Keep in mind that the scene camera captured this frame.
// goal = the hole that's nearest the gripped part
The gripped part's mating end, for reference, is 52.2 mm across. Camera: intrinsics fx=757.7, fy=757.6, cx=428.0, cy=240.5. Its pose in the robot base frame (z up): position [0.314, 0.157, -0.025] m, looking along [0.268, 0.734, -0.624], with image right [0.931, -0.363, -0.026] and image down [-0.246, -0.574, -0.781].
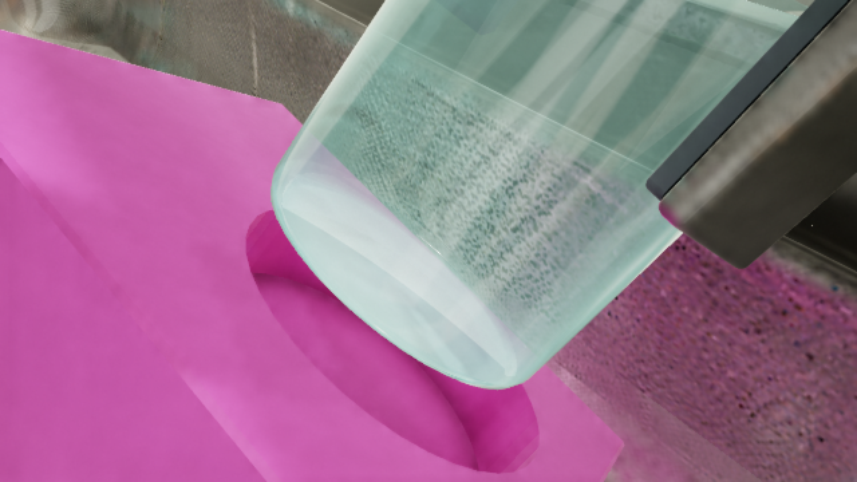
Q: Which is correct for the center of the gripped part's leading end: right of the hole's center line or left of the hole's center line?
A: left
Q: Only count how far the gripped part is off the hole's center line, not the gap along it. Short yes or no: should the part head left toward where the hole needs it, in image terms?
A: No
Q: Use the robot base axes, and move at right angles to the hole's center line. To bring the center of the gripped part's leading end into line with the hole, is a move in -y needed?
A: yes
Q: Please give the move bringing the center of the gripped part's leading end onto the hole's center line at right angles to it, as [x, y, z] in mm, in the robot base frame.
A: [3.4, -3.0, -3.2]
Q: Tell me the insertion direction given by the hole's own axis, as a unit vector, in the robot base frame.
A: [-0.68, 0.00, -0.73]
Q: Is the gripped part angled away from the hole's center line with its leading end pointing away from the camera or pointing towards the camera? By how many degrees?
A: towards, 1°
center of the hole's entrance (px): (401, 327)
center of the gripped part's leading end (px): (399, 277)
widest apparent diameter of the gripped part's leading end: 318 px
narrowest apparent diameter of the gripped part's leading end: 105 px
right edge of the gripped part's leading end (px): (518, 378)
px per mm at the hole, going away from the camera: 2.3
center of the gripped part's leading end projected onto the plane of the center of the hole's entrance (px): (374, 306)
